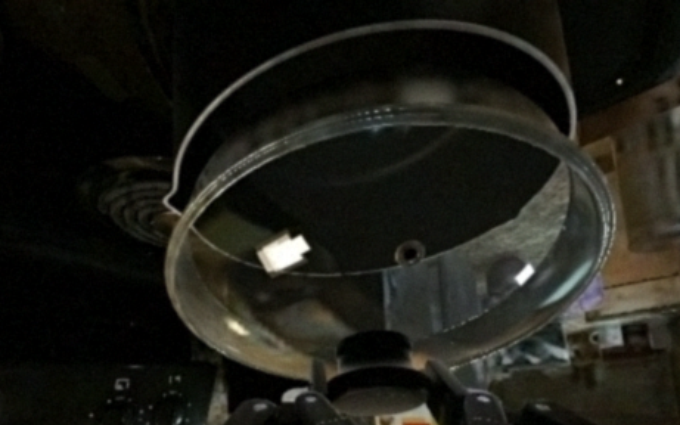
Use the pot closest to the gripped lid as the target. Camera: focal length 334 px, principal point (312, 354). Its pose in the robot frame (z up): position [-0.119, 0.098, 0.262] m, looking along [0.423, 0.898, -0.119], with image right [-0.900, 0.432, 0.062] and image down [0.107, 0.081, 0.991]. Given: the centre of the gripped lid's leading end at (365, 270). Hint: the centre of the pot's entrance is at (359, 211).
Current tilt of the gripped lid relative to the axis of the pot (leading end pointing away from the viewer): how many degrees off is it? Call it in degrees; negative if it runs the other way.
19.1
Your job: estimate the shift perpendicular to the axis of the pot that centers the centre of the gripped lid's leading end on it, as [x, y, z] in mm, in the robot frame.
[1.0, -0.1, 0.0]
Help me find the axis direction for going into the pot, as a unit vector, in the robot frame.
[0.00, 0.00, -1.00]
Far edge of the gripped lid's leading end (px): (372, 346)
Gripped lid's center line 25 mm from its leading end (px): (369, 307)
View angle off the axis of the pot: 60.9 deg
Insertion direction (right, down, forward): [-0.06, -0.99, 0.12]
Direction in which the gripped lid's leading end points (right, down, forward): [0.00, -0.90, 0.43]
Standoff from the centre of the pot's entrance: 0.036 m
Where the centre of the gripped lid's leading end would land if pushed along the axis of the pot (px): (360, 211)
